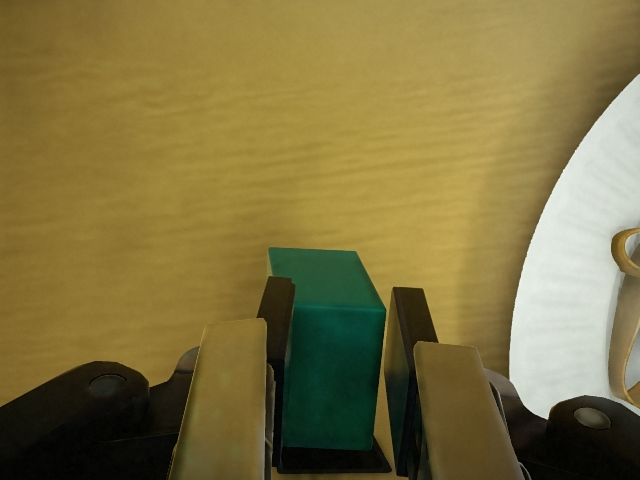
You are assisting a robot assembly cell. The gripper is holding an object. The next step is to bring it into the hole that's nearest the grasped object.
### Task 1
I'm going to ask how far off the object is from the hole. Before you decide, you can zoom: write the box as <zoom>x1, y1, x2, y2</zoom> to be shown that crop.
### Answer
<zoom>150, 180, 450, 480</zoom>
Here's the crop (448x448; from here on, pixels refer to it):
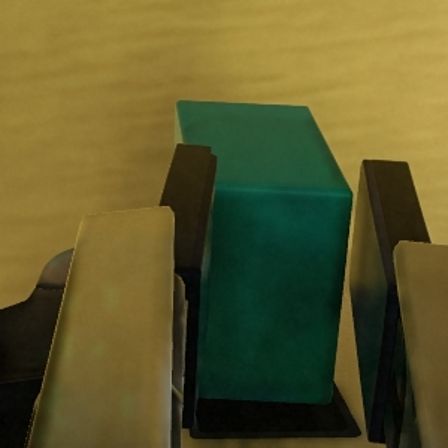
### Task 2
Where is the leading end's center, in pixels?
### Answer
[243, 339]
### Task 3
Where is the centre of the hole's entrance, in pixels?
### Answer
[258, 386]
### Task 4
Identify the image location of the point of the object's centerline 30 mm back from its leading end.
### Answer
[248, 169]
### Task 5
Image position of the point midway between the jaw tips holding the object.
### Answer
[289, 215]
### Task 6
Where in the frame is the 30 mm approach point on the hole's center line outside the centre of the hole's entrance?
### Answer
[253, 210]
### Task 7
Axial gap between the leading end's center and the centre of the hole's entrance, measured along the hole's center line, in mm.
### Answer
10.7 mm
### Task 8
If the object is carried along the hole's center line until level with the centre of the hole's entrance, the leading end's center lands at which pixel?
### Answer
[245, 402]
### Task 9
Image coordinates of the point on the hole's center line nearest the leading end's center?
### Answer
[257, 325]
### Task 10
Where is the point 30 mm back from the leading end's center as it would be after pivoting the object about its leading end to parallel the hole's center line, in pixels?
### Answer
[237, 154]
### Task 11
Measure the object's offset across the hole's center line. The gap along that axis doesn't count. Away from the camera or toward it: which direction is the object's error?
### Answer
Toward the camera.
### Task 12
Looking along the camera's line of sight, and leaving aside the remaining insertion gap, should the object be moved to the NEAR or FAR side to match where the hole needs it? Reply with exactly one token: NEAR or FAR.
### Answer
FAR
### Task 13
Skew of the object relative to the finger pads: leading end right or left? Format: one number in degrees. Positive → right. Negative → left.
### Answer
2
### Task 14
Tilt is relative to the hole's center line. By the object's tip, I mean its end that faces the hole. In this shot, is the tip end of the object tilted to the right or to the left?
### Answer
It's tilted to the left.
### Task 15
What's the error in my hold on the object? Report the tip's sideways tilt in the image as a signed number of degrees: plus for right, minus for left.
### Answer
-3°
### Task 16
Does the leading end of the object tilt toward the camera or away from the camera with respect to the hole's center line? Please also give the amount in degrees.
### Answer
away, 14 degrees
